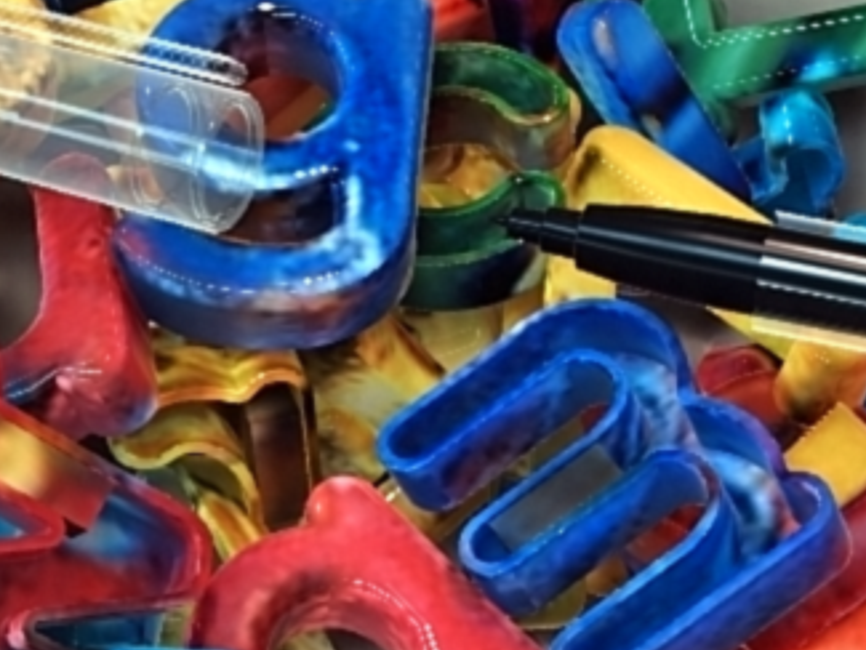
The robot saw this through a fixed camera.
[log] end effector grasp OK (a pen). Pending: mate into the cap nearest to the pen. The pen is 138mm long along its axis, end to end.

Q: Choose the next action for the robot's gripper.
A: Tilt the pen's tail end 4° toward the bottom of the picture and 6° nearer to the camera, pivoting on its leading end. Shift the pen 2 mm further from the camera. Then push it straight in.
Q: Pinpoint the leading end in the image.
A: (484, 217)
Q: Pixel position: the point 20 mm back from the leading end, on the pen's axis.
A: (769, 271)
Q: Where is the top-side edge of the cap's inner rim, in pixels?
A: (245, 107)
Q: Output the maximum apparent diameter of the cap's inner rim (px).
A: 115 px
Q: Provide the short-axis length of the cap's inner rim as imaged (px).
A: 49 px
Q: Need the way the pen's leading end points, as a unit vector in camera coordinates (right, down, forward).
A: [-0.97, -0.20, 0.13]
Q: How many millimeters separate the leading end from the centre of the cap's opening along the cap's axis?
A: 20 mm
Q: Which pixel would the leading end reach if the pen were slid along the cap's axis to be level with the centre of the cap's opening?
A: (220, 148)
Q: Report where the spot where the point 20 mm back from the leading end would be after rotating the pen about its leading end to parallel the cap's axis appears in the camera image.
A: (760, 289)
